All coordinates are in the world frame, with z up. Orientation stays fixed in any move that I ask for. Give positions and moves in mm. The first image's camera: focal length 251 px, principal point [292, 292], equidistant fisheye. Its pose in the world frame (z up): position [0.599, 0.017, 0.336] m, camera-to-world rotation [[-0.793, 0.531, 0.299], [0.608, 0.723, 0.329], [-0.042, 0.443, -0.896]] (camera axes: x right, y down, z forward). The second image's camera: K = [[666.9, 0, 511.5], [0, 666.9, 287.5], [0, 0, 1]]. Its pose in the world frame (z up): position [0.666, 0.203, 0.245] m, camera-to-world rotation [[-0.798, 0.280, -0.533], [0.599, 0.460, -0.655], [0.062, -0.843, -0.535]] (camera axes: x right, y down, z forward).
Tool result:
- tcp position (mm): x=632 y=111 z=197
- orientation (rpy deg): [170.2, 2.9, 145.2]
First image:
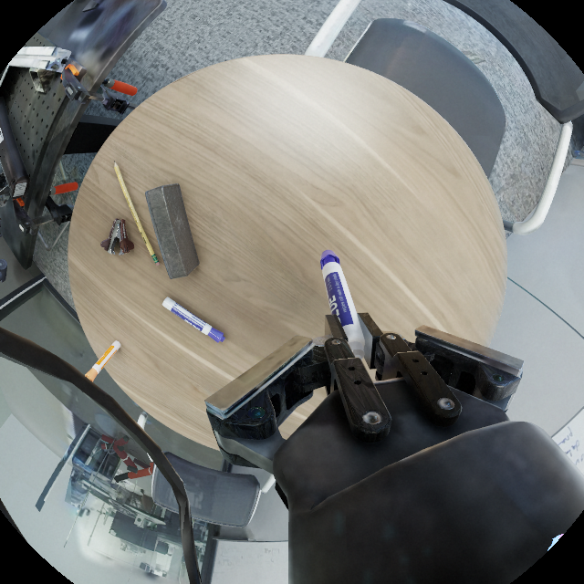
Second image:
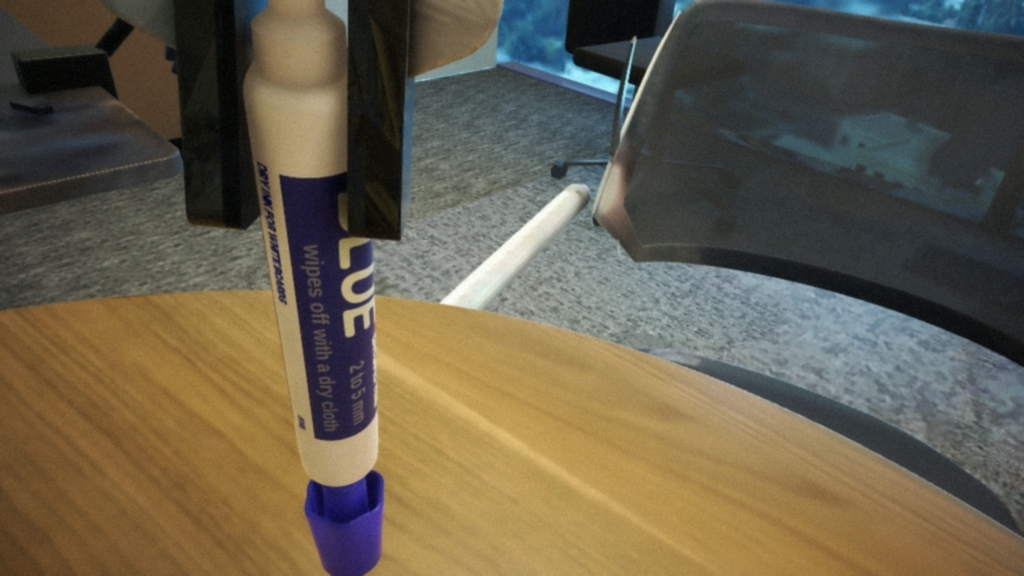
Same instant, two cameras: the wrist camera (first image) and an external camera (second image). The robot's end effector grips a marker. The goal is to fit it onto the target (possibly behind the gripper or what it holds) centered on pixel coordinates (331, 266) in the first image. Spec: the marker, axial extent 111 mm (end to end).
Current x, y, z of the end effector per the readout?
x=632 y=111 z=197
